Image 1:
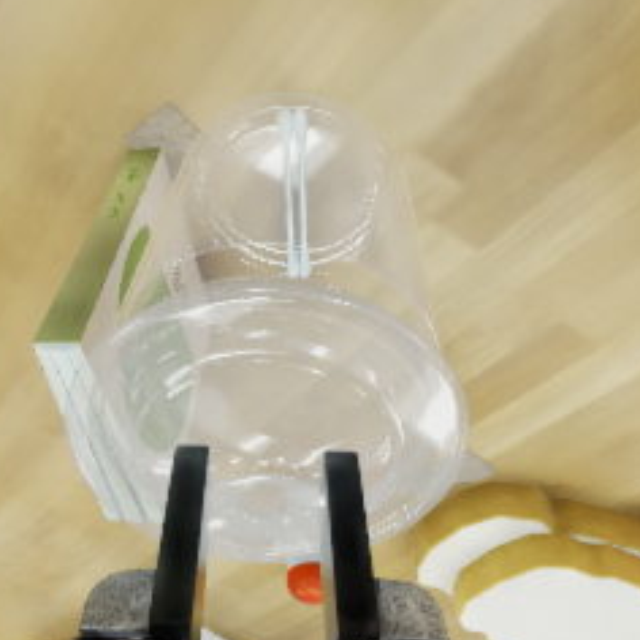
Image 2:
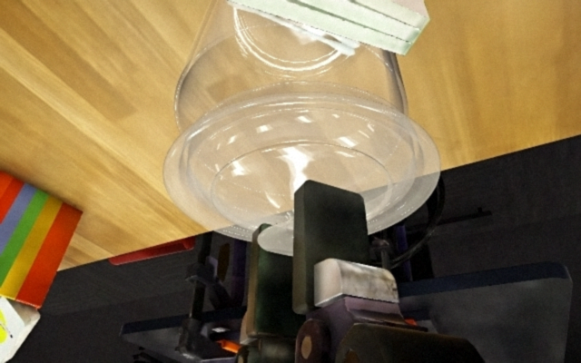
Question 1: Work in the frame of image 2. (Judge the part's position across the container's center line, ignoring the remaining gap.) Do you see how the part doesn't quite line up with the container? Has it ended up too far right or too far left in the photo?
It's ended up too far right.
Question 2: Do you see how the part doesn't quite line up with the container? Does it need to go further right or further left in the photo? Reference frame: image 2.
It needs to go further left.
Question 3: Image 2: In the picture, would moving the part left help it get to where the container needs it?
Yes
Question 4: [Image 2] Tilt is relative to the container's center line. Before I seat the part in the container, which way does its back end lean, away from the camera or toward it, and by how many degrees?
Away from the camera, by 6 degrees.
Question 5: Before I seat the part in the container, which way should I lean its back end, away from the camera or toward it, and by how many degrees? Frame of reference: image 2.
Toward the camera, by 6 degrees.
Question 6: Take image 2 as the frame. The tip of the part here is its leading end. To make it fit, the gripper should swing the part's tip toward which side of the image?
Right
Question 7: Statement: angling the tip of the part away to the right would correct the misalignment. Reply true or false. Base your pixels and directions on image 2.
true
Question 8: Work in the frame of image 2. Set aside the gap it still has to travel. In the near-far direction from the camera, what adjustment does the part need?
Move it nearer the camera.
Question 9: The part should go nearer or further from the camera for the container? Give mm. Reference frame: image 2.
Nearer, 1.5 mm.
